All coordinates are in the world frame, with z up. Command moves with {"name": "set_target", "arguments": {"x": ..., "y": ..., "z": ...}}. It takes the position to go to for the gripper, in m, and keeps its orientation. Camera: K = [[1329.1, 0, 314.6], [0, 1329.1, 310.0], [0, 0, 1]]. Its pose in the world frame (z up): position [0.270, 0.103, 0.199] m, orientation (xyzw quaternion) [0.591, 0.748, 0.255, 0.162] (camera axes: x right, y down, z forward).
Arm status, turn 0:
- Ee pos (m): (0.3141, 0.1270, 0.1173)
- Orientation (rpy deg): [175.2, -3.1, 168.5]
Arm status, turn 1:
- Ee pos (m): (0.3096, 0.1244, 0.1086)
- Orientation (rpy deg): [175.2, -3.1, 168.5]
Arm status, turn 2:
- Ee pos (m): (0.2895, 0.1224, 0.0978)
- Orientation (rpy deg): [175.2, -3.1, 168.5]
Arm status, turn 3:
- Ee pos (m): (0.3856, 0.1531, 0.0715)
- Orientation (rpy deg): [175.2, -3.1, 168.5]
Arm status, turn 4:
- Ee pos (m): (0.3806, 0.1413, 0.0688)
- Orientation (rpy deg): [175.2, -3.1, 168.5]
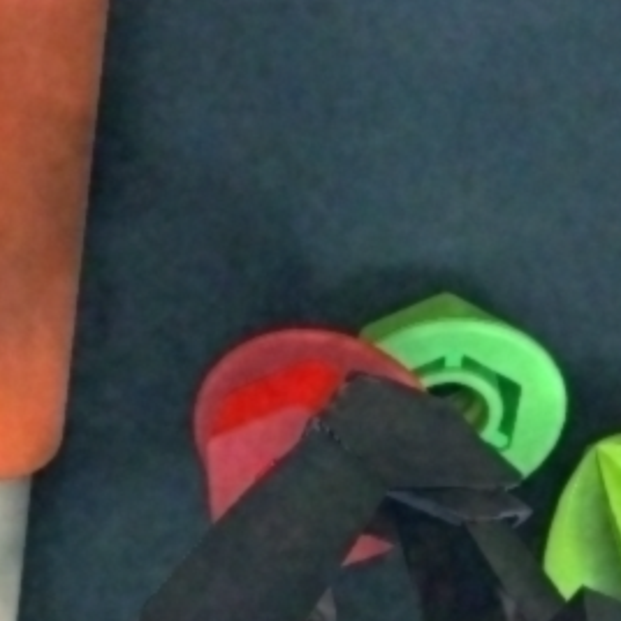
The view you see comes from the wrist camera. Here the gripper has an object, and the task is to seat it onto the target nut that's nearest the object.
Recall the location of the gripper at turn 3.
(0.3856, 0.1531, 0.0715)
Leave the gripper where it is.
{"name": "set_target", "arguments": {"x": 0.3806, "y": 0.1413, "z": 0.0688}}
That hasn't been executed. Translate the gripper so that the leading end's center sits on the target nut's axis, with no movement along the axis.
{"name": "set_target", "arguments": {"x": 0.3809, "y": 0.1604, "z": 0.0688}}
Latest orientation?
[175.2, -3.1, 168.5]
